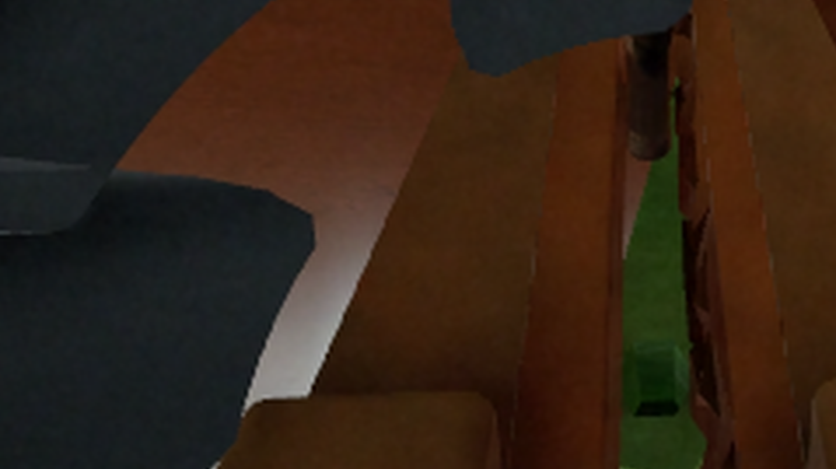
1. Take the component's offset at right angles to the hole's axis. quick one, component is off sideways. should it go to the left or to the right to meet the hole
to the left
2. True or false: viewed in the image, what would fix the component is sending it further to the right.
False
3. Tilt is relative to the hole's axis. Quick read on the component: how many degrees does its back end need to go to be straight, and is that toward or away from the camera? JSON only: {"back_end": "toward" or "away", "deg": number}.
{"back_end": "toward", "deg": 24}
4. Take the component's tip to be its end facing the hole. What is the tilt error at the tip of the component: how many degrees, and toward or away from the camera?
24° toward the camera
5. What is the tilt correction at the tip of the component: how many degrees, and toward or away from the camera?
24° away from the camera
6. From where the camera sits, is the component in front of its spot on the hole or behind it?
behind
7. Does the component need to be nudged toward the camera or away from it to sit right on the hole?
Toward it
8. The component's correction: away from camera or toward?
Toward the camera.
